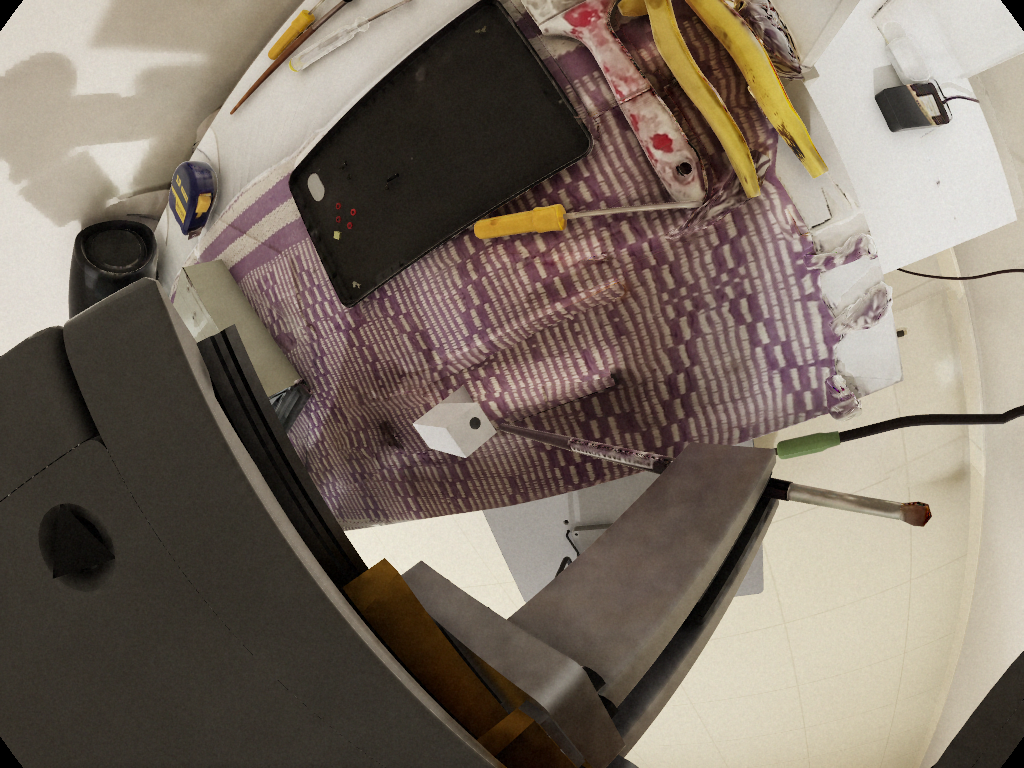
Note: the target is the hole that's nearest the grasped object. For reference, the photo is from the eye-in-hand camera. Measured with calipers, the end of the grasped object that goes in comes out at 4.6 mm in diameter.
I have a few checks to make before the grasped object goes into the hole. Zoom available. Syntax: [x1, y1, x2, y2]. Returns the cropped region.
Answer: [430, 380, 530, 480]
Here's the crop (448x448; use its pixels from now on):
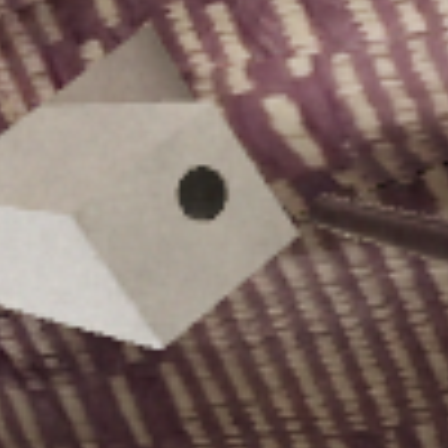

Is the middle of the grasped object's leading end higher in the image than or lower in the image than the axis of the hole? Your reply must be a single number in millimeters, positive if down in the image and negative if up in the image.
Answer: 1

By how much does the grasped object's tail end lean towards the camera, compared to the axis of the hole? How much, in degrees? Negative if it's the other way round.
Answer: -4

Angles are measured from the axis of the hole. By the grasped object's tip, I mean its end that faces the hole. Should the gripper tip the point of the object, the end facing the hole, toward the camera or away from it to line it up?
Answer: Away from it

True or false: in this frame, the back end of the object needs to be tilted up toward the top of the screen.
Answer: True

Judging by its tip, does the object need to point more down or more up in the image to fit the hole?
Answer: down

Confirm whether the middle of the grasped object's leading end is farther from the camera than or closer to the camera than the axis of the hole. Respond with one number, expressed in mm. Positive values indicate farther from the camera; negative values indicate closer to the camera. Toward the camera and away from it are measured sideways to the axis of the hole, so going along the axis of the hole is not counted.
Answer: 8

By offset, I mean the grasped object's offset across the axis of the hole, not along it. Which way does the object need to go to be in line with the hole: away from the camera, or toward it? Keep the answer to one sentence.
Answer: It needs to go toward the camera.

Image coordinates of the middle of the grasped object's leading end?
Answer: [316, 209]

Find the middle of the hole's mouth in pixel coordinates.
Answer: [202, 193]

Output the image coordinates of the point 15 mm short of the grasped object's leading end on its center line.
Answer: [393, 228]

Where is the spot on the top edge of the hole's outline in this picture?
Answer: [204, 168]

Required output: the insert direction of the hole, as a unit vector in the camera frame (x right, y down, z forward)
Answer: [-0.48, 0.05, 0.87]

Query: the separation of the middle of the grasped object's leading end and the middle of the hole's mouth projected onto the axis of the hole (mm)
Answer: 11

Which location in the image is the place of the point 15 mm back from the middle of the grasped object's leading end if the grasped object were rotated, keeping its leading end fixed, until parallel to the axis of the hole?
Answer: [386, 214]

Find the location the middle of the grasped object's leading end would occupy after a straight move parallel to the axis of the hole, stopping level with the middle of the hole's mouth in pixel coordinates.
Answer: [271, 205]

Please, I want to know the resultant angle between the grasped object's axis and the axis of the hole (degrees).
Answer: 6
